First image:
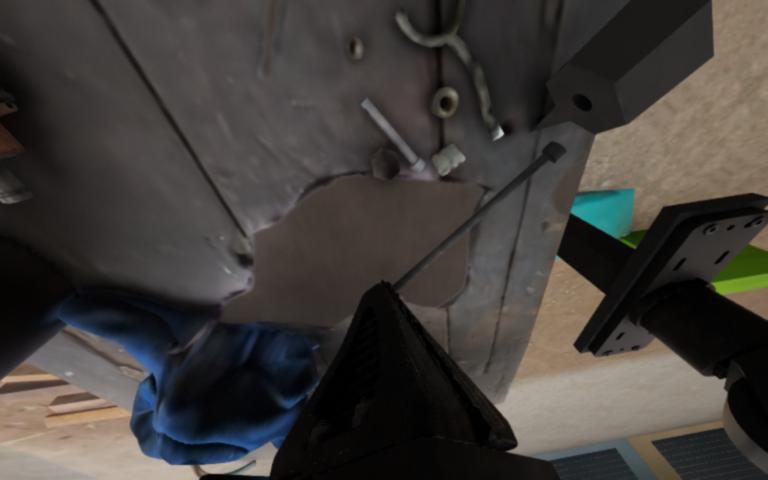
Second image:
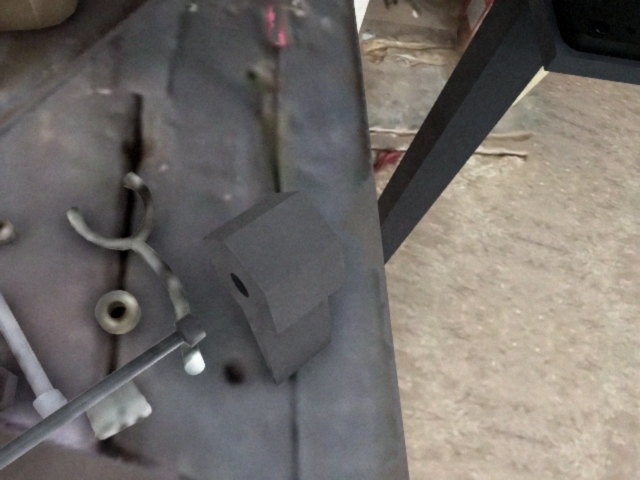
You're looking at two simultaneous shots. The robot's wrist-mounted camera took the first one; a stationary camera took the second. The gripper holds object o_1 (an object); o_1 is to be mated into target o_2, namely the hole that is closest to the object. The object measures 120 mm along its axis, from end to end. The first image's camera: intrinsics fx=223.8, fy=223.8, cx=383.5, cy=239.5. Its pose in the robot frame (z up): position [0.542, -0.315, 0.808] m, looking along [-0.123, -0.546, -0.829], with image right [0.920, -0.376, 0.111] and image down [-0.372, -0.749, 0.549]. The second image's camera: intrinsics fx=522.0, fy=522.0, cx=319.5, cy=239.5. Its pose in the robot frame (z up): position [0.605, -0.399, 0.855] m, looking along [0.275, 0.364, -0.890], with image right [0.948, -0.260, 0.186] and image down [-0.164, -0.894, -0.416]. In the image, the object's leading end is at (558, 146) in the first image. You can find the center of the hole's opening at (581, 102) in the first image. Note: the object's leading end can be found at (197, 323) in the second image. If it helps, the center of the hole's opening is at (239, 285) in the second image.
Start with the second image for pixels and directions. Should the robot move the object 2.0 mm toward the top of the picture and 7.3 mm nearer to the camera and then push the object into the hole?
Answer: Not yet. That move goes the wrong way. Tilt the object's back end 2° further from the camera, pivoting on its leading end. Move the object 2.0 mm toward the top of the picture and 7.3 mm further from the camera. Then guide it straight in.

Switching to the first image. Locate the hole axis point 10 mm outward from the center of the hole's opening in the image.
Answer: (557, 124)

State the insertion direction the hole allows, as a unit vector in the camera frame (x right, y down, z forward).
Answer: [0.67, -0.65, -0.34]

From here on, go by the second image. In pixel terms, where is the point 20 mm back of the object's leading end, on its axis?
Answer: (126, 373)

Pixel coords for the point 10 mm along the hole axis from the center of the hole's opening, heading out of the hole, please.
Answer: (209, 305)

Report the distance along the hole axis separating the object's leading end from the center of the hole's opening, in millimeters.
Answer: 16.4

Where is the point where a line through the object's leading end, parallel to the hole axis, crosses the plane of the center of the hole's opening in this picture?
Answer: (249, 287)

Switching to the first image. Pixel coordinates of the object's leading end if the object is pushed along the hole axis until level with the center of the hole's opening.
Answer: (600, 111)

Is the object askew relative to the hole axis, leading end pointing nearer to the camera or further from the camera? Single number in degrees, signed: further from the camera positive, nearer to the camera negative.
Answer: 1
